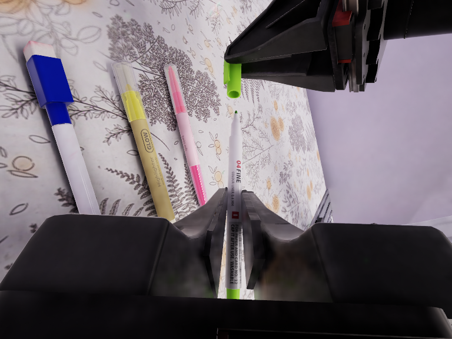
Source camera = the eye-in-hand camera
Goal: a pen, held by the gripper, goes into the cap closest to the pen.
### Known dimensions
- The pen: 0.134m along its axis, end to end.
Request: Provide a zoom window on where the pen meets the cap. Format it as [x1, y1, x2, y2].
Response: [160, 70, 260, 170]
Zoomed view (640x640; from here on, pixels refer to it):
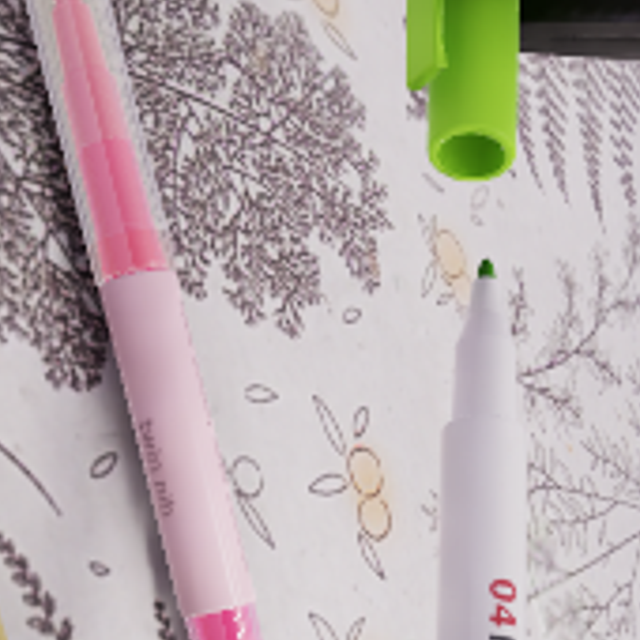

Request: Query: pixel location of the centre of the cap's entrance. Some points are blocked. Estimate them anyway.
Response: [471, 155]

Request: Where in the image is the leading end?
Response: [486, 258]

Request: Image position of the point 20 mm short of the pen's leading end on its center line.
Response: [484, 405]

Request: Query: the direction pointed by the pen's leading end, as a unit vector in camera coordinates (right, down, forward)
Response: [0.03, -0.96, 0.28]

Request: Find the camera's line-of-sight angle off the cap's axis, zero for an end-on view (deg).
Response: 54

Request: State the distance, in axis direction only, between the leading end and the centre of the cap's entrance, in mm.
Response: 12

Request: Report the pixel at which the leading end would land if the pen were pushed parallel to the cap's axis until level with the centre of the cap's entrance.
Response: [488, 173]

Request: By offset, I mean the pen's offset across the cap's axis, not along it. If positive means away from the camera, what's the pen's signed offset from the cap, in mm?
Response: +4 mm

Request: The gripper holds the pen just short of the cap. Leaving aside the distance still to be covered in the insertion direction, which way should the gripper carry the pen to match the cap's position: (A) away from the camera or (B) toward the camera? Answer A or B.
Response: B

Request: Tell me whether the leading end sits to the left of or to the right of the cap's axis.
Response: Right

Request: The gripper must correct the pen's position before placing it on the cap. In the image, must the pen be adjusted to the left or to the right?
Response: To the left

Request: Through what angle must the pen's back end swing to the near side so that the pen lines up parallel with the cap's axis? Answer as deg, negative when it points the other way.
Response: 0
